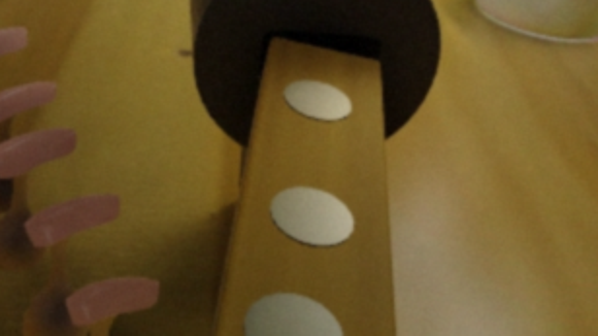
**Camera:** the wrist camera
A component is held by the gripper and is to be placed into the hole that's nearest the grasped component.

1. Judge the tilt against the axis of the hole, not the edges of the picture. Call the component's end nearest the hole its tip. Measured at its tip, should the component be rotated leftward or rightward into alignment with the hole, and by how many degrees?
Leftward, 11°
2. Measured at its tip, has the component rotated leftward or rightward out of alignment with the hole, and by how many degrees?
Rightward, 11°
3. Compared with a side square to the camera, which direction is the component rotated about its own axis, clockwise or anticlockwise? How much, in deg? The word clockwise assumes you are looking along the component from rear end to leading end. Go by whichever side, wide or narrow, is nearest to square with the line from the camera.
10° clockwise
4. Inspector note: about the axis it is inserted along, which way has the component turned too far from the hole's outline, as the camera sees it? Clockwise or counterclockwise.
clockwise
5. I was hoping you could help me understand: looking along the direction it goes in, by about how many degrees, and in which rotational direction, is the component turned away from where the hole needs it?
5° clockwise
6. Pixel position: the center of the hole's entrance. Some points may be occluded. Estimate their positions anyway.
(320, 59)
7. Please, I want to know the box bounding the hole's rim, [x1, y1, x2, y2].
[257, 28, 382, 88]
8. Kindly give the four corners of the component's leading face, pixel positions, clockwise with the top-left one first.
(271, 33), (381, 59), (369, 100), (261, 75)
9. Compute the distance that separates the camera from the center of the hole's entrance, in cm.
14.0 cm
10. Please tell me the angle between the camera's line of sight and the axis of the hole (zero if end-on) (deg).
29
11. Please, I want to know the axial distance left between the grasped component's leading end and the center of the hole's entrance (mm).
2
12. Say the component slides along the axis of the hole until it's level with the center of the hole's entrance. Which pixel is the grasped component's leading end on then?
(319, 60)
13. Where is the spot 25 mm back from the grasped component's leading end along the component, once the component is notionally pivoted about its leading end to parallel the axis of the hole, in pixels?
(351, 153)
